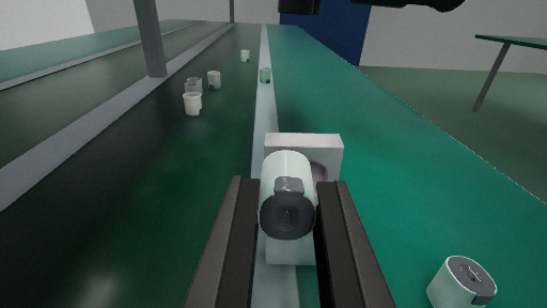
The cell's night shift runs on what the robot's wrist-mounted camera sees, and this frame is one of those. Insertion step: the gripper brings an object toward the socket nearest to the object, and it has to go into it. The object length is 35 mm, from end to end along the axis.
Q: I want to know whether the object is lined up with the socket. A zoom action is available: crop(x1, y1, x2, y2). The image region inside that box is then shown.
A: crop(180, 60, 380, 260)
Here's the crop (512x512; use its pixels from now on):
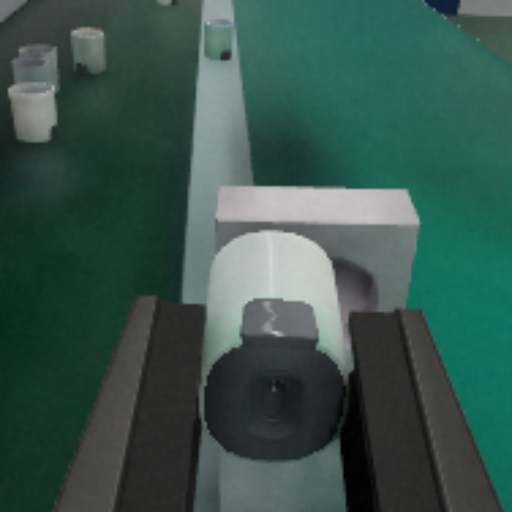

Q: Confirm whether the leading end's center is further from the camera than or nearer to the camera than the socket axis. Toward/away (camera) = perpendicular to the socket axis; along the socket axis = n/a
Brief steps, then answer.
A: Leading end at (270, 291), socket at (321, 308)
Gap along the axis ≈ 15.0 mm
Pushed straight in, it lands at (270, 254)
Its miss has a component of 57.4 px nearer to the camera
Scale that way ≈ 3.38 px/mm
Offset = 57.4 / 3.38 = 17.0 mm
Answer: Nearer

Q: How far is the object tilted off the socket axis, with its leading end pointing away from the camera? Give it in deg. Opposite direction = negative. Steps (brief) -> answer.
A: Leading end at (270, 291)
30 mm back along its center line: (273, 384)
If it were straight, that would be at (272, 390)
The difference has a component of 5.4 px nearer to the camera
At about 4.19 px/mm, that's 5.4 / 4.19 = 1.3 mm
Its rear end leans asin(1.3 / 30) = 2° that way, so its leading end points further from the camera
Answer: 2

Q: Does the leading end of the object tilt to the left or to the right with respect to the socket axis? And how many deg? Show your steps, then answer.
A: Leading end at (270, 291)
30 mm back along its center line: (273, 384)
If it were straight, that would be at (272, 390)
The difference has a component of 1.3 px to the right
At about 5.62 px/mm, that's 1.3 / 5.62 = 0.2 mm
Its rear end leans asin(0.2 / 30) = 0° that way
Answer: 0°
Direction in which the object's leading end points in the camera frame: [0.03, -0.48, 0.88]
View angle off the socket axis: 37°
